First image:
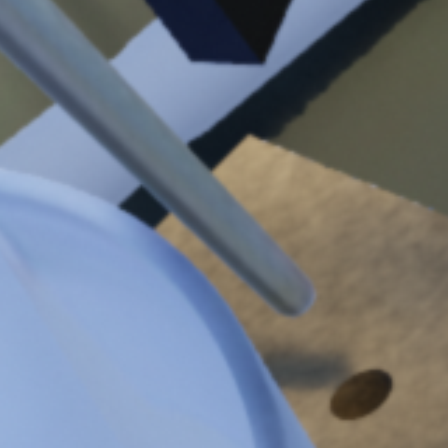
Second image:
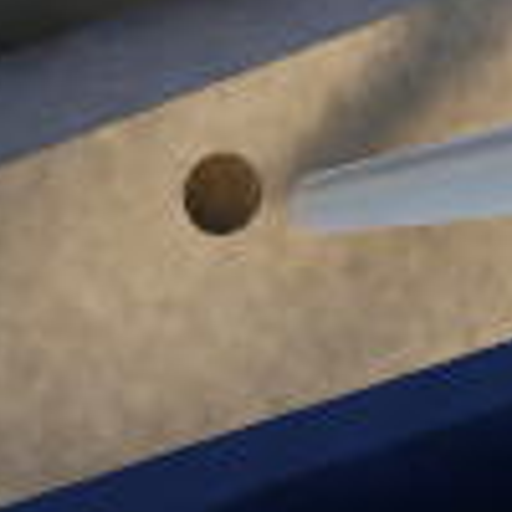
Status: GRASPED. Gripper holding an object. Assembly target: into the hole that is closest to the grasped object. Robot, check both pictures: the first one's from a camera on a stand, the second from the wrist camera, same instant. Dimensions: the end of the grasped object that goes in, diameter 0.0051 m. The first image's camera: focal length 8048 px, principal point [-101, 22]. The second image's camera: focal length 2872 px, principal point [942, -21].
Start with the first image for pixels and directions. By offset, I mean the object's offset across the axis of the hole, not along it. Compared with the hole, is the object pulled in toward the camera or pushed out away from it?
Pushed out

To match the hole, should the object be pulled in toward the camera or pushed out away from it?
Pulled in

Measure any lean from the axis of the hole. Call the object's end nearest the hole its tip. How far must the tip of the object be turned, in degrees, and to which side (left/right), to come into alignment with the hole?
9.6 degrees, left

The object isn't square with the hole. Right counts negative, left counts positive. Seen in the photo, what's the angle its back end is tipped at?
9.6°

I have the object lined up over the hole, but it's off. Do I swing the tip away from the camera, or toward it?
Toward the camera.

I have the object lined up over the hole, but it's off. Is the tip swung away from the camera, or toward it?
Away from the camera.
